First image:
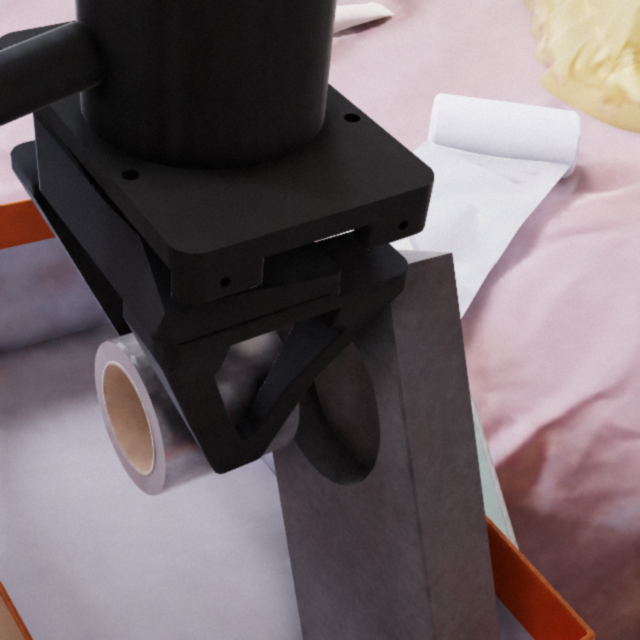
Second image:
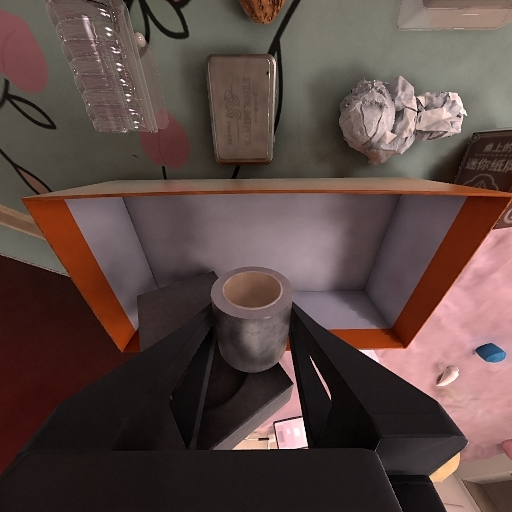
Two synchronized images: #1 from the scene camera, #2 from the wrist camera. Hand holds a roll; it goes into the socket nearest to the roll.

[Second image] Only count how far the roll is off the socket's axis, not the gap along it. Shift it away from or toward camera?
Toward
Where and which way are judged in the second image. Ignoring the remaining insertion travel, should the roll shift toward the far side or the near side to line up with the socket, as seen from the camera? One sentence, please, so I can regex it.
It should shift toward the near side.
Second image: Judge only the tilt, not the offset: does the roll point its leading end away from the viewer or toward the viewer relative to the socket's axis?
toward
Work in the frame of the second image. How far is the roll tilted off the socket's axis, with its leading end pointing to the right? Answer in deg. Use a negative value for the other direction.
-0.7
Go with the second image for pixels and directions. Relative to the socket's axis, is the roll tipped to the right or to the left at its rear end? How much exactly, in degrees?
right, 0.7°
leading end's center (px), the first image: [259, 374]
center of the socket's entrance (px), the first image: [323, 396]
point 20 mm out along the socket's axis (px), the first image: [262, 416]
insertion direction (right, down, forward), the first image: [0.82, -0.23, 0.52]
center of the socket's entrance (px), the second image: [209, 359]
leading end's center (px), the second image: [252, 337]
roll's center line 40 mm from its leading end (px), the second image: [252, 291]
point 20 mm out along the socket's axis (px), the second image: [204, 339]
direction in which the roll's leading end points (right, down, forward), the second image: [0.00, 0.88, 0.47]
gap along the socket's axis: 3.1 mm
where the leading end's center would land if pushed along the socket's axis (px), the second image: [252, 340]
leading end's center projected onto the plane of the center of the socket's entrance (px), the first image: [268, 371]
